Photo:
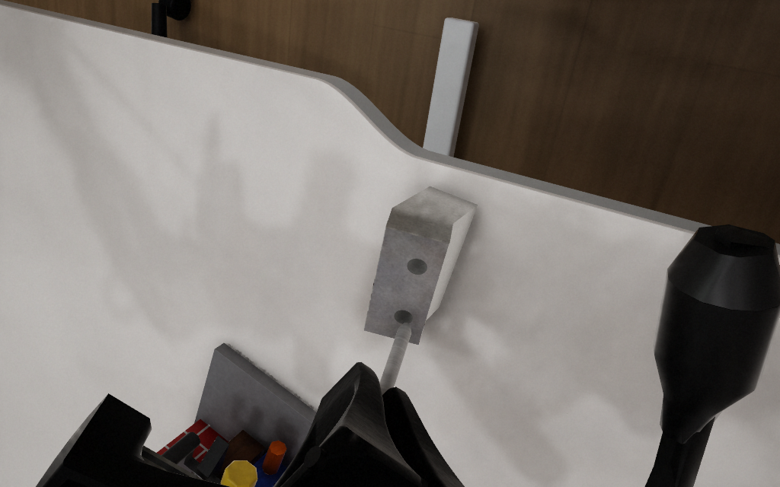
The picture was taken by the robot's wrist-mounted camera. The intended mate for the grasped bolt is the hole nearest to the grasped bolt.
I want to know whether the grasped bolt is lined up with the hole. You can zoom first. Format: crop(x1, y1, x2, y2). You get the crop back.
crop(350, 280, 450, 380)
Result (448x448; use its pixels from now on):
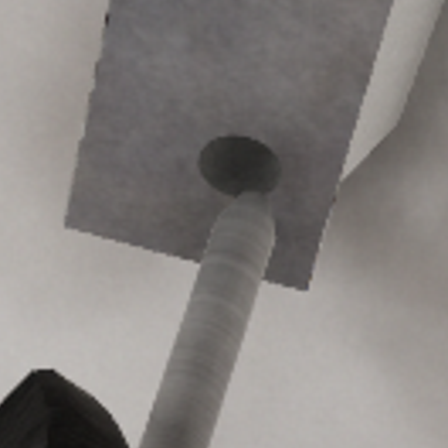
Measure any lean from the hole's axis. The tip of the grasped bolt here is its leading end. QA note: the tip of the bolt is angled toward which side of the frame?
Right
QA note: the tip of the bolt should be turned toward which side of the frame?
Left
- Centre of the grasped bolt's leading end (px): (255, 198)
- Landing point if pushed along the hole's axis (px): (261, 173)
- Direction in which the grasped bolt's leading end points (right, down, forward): [0.27, -0.66, 0.70]
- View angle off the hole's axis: 44°
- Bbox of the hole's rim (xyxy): [198, 135, 281, 198]
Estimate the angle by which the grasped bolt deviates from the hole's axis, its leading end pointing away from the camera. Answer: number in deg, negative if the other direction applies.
-8
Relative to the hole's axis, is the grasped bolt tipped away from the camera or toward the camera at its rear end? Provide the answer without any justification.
Away
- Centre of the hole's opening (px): (239, 167)
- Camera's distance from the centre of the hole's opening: 25.9 cm
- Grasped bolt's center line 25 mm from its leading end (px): (186, 409)
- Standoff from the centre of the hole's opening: 3.6 mm
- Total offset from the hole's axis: 2.2 mm
